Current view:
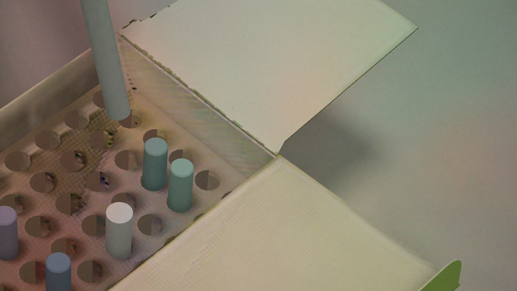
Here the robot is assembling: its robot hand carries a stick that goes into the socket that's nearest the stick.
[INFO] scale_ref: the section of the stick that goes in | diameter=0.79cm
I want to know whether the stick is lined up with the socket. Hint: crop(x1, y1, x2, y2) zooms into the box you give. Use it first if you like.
crop(60, 0, 240, 180)
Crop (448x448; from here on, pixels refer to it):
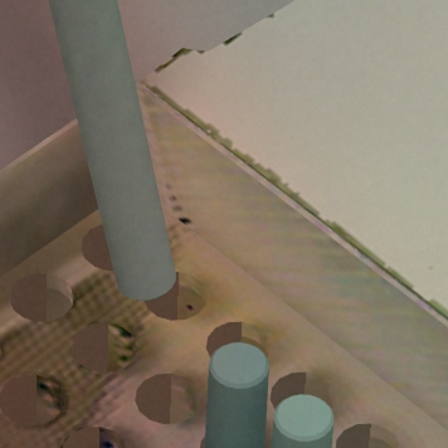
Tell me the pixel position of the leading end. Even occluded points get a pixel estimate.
x=147, y=283
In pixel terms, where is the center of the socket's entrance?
x=167, y=398
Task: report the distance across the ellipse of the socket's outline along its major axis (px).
65 px
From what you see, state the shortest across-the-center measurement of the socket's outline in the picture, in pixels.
50 px
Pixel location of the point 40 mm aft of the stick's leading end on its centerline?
x=93, y=45
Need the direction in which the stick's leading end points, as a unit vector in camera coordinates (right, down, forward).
[0.12, 0.73, 0.67]
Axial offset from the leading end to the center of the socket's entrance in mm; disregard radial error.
22 mm
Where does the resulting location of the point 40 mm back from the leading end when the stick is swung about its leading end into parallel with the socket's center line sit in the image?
x=153, y=74
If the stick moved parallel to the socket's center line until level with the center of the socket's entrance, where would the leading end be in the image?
x=144, y=389
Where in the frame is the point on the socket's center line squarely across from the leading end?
x=171, y=292
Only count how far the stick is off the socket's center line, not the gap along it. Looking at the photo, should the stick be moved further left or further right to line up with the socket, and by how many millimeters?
Further right, 3 mm
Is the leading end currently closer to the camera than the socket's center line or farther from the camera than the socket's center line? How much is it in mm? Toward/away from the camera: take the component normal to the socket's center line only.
Farther, 2 mm
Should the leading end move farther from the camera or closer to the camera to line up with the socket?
Closer
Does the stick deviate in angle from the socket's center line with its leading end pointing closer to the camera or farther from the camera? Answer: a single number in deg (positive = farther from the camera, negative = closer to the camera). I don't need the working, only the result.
-8
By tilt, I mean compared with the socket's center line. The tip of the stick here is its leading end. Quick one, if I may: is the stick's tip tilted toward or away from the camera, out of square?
Toward
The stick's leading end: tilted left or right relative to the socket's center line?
Right
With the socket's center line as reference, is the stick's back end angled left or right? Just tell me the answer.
Left
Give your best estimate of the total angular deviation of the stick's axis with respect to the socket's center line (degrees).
14°
